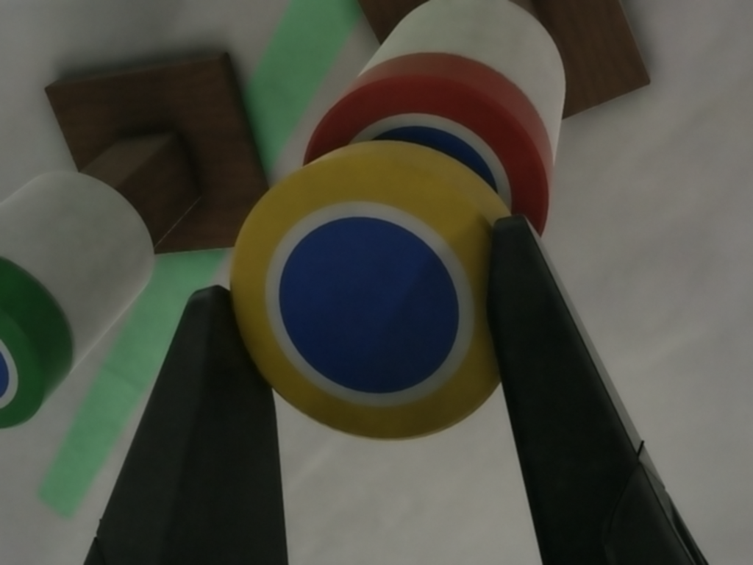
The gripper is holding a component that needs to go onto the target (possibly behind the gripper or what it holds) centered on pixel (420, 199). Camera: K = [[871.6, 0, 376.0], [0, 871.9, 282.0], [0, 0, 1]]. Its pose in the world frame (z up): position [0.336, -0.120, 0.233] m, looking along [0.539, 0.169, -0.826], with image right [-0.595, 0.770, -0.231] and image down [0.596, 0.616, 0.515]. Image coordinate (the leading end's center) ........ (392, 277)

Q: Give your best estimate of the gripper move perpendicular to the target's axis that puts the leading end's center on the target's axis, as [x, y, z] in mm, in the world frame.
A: [-3.7, -1.9, 0.0]

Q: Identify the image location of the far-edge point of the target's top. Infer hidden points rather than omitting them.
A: (380, 295)

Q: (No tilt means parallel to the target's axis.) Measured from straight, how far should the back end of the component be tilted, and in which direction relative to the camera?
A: 10°, away from the camera

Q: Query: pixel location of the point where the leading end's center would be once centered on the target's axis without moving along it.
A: (397, 253)

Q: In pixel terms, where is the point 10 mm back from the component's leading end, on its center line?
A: (372, 300)

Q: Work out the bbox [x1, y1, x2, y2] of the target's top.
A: [301, 78, 547, 305]

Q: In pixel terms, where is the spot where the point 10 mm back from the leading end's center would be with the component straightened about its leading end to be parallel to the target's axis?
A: (376, 314)

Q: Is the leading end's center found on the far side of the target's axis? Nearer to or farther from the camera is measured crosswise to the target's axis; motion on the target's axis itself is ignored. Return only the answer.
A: Yes

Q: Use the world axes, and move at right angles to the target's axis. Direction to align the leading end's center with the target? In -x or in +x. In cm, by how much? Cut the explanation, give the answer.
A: -x, 0.37 cm

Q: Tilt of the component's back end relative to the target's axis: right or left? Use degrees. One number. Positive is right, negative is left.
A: -7

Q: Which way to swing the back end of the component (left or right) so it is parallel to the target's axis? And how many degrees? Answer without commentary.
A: Right, 7 deg

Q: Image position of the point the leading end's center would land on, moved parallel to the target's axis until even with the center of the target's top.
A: (415, 221)

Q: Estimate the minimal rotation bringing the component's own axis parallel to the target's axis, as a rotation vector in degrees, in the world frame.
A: [-10, 8, 0]
